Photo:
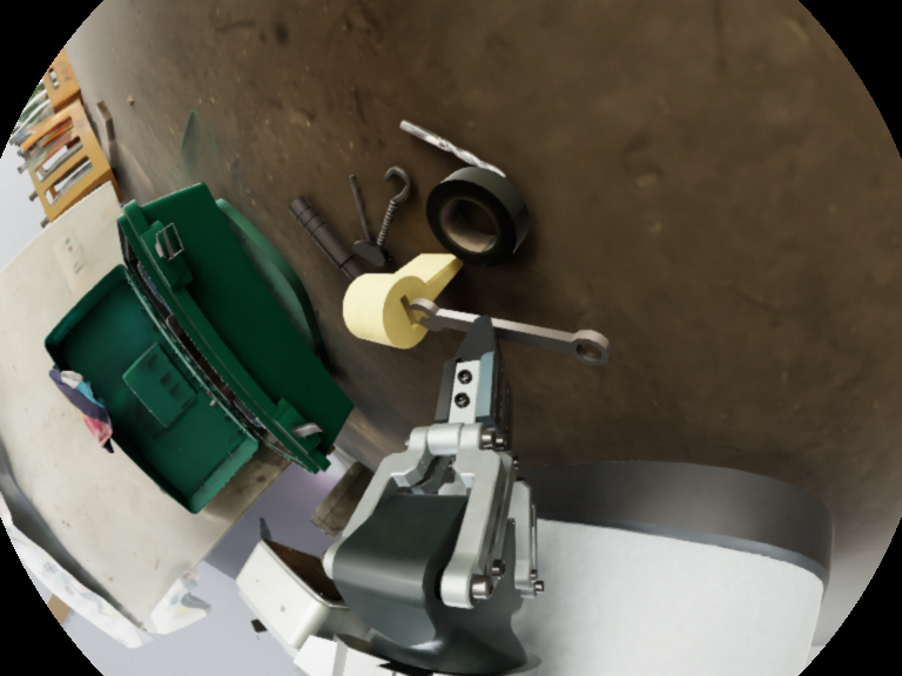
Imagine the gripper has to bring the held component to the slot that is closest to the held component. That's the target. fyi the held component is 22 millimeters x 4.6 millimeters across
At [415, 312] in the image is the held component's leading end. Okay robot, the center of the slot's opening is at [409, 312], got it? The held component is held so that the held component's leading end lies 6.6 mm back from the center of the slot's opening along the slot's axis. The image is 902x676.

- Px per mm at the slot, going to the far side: 1.2
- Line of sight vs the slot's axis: 47.0 deg
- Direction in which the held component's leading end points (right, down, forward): [-0.77, -0.18, 0.61]
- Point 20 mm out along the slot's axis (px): [436, 316]
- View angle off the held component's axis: 45.4 deg
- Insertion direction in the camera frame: [-0.80, -0.16, 0.58]
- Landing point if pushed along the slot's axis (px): [407, 311]

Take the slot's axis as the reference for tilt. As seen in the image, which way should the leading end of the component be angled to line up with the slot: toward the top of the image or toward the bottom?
bottom

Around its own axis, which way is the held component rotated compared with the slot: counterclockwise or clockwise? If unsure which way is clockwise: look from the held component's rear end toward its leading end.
Counterclockwise

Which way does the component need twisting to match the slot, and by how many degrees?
Clockwise, 8.4°

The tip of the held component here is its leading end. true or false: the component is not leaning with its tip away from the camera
false

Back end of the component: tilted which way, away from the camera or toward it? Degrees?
Toward the camera, 2.7°

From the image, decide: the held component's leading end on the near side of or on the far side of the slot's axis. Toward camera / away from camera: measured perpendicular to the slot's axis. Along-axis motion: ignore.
Near side
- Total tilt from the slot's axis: 3.1 deg
